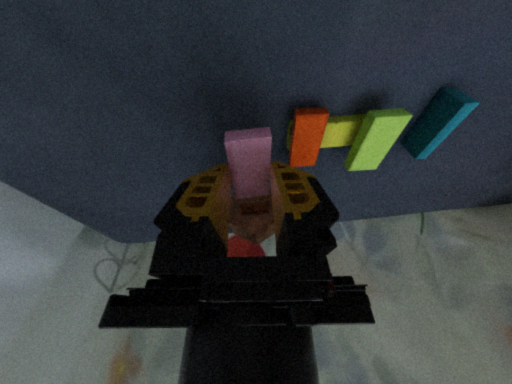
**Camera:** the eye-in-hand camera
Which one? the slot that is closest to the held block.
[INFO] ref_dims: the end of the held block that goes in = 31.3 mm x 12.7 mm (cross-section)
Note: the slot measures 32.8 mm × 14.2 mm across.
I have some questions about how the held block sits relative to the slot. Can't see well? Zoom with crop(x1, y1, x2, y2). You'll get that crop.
crop(210, 100, 340, 230)
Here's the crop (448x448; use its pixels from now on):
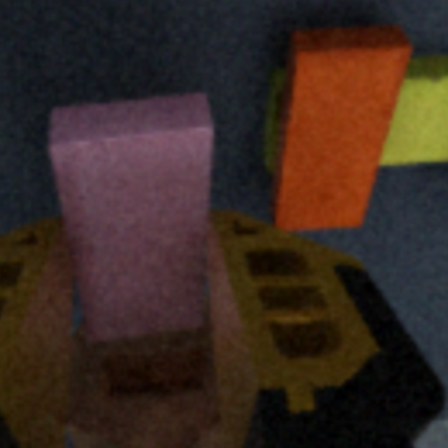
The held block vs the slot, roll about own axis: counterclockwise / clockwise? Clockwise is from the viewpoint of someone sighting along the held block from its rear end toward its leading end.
counterclockwise
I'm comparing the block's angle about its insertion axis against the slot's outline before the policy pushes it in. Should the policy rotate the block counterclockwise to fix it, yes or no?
No.
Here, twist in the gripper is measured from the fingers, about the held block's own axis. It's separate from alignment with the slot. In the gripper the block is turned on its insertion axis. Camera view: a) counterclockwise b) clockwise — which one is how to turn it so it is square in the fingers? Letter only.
b
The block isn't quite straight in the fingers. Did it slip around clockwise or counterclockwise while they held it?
It slipped around counterclockwise, 7.8 degrees.
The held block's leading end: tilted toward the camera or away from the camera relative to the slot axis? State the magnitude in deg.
toward, 0.8°
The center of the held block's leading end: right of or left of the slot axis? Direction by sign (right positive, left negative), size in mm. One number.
-0.3
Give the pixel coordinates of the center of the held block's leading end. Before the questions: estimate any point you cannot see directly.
[145, 319]
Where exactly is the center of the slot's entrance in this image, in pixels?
[152, 372]
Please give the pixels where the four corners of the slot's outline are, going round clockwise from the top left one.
[99, 357], [203, 349], [208, 388], [99, 396]
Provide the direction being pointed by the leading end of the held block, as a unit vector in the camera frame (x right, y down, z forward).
[0.03, 0.61, 0.79]
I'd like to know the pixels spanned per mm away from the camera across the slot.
2.8
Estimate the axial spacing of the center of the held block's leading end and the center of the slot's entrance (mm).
27.0 mm
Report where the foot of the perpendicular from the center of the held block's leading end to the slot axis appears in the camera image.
[146, 320]
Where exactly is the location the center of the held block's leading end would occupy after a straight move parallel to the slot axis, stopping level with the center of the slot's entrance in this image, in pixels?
[151, 371]
